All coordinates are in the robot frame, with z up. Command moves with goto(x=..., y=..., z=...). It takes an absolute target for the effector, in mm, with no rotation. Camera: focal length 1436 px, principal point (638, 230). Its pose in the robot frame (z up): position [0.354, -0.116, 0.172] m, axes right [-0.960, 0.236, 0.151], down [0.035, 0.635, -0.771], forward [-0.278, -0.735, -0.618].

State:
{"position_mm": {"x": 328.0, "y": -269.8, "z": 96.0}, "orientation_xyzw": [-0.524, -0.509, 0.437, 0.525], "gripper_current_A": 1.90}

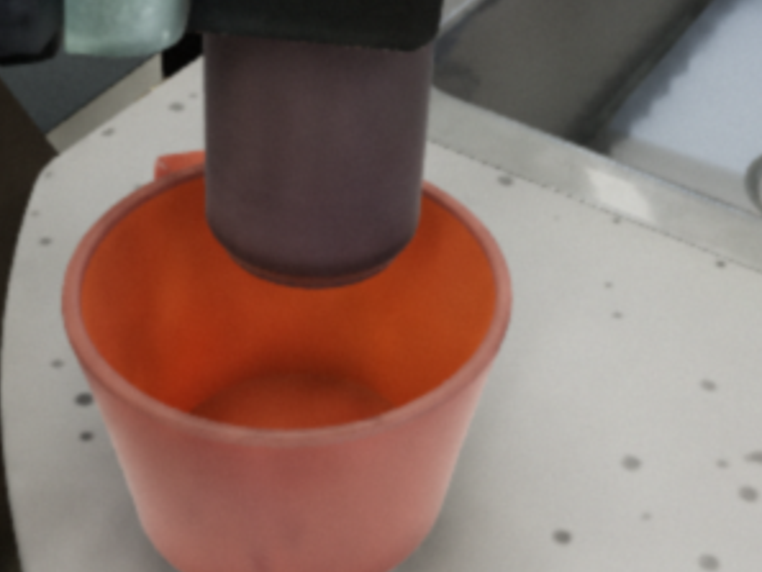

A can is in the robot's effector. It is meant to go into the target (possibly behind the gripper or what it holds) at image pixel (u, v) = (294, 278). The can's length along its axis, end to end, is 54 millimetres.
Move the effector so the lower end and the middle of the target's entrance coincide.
goto(x=330.7, y=-264.8, z=92.7)
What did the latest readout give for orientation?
[-0.524, -0.509, 0.437, 0.525]
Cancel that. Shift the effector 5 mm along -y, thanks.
goto(x=328.0, y=-274.8, z=96.0)
